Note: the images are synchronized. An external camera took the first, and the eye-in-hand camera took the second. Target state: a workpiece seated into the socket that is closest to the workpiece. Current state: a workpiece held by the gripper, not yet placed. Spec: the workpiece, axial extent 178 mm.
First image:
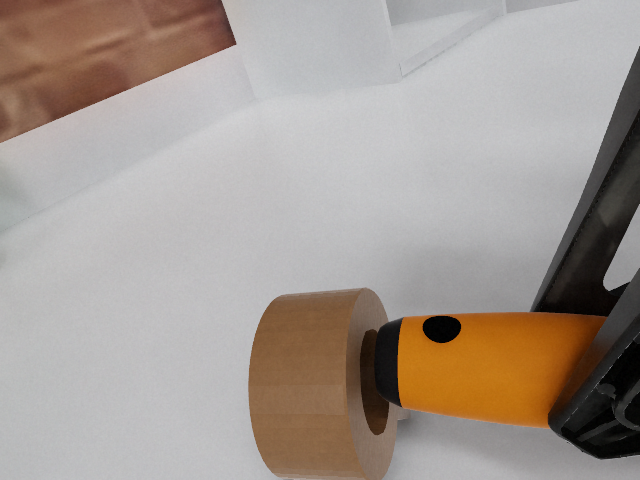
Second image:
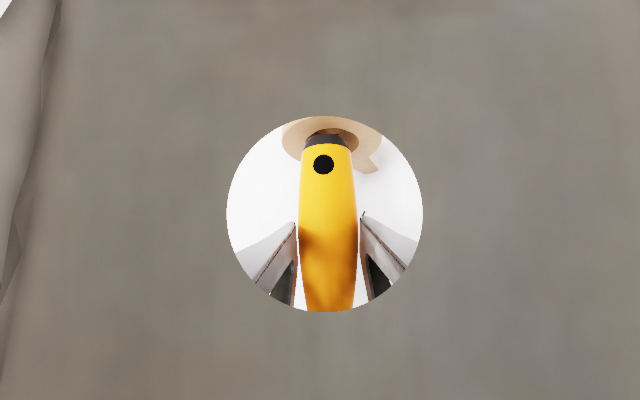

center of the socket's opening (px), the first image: (375, 380)
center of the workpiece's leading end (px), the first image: (380, 360)
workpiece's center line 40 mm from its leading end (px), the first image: (551, 369)
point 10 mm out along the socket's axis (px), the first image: (412, 380)
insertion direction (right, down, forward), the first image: [-0.93, 0.11, 0.36]
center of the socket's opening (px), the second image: (331, 144)
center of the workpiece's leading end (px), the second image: (325, 141)
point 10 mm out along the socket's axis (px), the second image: (332, 162)
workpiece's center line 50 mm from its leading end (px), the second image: (328, 250)
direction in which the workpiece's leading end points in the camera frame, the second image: [-0.02, -0.97, 0.23]
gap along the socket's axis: 4.0 mm
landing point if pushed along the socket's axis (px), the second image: (325, 134)
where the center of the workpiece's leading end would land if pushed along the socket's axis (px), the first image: (365, 360)
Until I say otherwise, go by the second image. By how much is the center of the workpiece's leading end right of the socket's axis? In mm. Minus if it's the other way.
-2.8
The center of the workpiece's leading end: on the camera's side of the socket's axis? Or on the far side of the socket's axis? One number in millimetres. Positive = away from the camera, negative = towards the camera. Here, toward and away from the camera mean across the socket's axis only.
-10.0
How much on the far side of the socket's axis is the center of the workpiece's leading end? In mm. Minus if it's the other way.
-10.0
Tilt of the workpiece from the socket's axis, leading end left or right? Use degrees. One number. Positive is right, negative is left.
+0.4
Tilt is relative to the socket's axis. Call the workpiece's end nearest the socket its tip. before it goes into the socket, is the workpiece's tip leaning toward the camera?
yes
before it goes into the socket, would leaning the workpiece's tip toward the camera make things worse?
yes
